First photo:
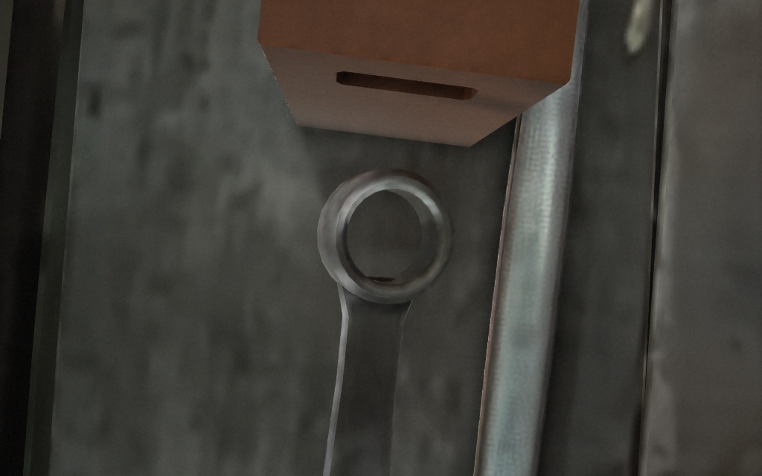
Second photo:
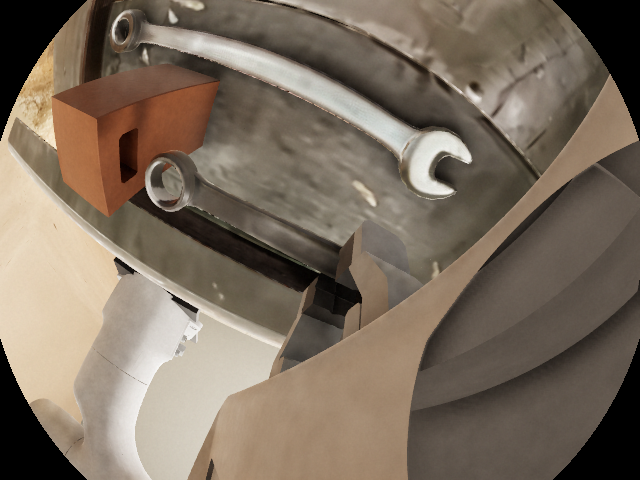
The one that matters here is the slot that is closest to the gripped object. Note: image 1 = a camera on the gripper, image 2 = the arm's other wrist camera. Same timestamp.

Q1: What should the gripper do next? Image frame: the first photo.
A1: Turn the gripped object 15 degrees anticlockwise, as seen from its back end. Then push it straight in.

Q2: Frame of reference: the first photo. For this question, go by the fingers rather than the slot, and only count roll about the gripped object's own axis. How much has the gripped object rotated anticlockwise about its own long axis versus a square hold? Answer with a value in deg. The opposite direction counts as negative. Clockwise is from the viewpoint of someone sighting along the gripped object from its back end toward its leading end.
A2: -13
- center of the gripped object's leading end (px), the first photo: [393, 169]
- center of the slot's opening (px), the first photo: [405, 86]
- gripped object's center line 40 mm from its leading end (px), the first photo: [368, 405]
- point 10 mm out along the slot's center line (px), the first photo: [398, 145]
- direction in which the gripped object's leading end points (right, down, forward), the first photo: [0.10, -0.99, -0.02]
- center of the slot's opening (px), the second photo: [128, 156]
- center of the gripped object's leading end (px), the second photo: [150, 170]
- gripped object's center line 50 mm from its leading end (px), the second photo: [259, 226]
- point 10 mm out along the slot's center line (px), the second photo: [144, 165]
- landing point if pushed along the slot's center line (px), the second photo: [128, 157]
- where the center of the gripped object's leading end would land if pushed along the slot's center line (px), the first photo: [402, 85]

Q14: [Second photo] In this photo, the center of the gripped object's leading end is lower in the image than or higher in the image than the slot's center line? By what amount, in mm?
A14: lower, 0.4 mm

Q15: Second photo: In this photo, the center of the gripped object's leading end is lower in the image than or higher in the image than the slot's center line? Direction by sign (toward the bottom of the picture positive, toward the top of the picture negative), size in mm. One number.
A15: +0.4
